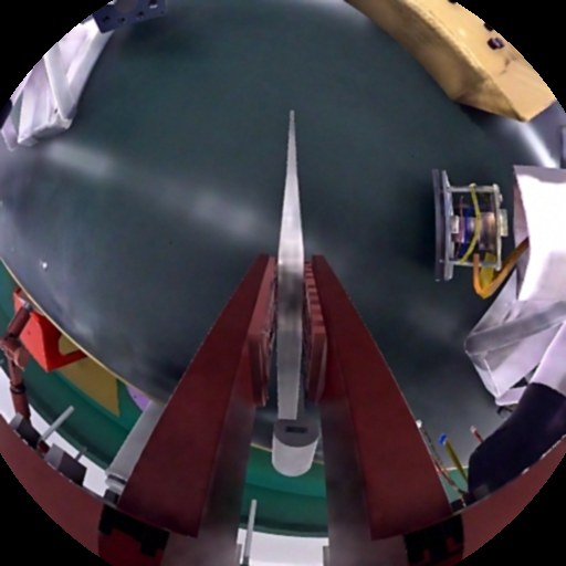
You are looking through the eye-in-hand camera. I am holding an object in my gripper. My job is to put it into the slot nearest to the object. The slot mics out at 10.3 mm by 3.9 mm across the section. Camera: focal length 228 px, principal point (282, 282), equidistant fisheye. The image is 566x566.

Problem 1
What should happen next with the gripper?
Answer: Move the object 5.2 mm right and 2.9 mm to the far side. Then push it straight in.
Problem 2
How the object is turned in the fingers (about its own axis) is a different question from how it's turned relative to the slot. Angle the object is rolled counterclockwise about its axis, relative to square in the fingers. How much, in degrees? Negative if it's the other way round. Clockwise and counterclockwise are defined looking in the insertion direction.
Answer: -2
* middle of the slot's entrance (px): (296, 429)
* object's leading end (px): (287, 417)
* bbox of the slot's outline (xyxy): [286, 426, 306, 433]
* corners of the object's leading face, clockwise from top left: (278, 415), (296, 416), (296, 419), (278, 418)
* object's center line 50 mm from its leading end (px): (290, 326)
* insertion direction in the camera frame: [-0.05, 0.97, 0.25]
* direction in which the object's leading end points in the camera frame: [-0.02, 0.96, 0.28]
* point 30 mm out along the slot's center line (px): (302, 388)
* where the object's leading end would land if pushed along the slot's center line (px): (285, 432)
